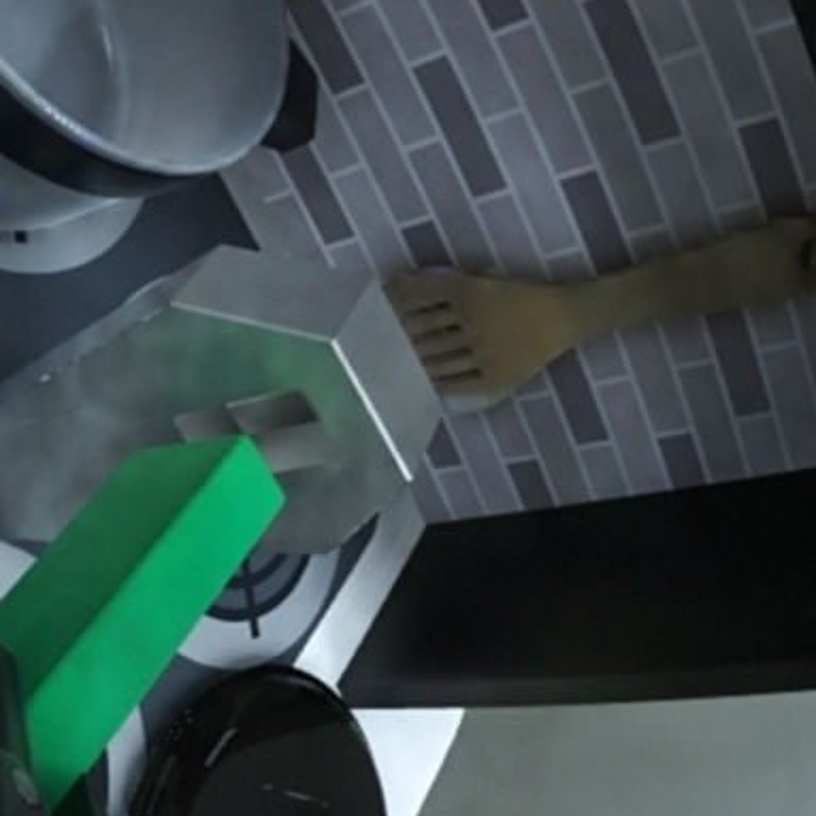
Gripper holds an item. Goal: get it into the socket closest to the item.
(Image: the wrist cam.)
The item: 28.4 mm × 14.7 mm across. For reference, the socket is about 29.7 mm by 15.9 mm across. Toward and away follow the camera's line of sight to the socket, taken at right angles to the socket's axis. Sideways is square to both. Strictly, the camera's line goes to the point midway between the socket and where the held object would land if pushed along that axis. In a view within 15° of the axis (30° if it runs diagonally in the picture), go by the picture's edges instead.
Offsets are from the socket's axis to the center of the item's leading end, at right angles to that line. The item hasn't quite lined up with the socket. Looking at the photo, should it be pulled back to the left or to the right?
It should be pulled back to the right.
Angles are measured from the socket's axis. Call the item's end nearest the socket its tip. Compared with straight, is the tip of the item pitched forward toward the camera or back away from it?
The tip is pitched forward toward the camera.
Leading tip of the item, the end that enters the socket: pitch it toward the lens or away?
Away
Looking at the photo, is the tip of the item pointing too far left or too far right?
It's pointing too far right.
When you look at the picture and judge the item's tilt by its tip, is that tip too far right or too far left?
The tip is too far right.
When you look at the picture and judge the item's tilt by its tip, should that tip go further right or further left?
The tip should go further left.
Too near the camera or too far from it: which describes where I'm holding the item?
Too far from it.
